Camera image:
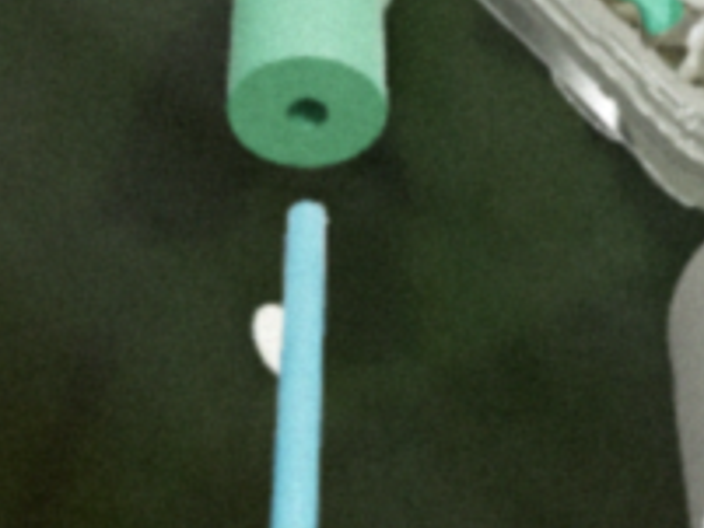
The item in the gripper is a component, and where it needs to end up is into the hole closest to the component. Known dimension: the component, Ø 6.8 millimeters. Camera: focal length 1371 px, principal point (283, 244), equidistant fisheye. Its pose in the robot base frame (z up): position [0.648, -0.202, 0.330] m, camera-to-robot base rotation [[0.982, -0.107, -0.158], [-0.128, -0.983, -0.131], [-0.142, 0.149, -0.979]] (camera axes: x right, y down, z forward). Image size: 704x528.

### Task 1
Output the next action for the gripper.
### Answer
Shift the component 6 mm away from the camera. Then guide it straight in.

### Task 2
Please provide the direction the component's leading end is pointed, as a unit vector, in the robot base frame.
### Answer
[0.03, 0.68, -0.73]

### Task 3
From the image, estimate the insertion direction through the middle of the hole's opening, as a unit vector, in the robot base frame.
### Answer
[0.00, 0.68, -0.74]

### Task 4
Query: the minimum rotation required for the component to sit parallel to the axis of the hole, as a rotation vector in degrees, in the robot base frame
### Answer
[0, 1, 1]
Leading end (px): (307, 211)
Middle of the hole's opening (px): (306, 113)
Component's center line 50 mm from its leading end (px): (296, 458)
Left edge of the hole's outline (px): (285, 113)
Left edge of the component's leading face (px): (287, 210)
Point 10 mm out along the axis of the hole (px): (306, 150)
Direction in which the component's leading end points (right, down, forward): [0.04, -0.78, 0.62]
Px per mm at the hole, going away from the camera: 3.6
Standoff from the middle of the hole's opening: 30 mm
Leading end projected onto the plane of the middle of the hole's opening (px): (308, 91)
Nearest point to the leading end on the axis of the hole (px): (305, 233)
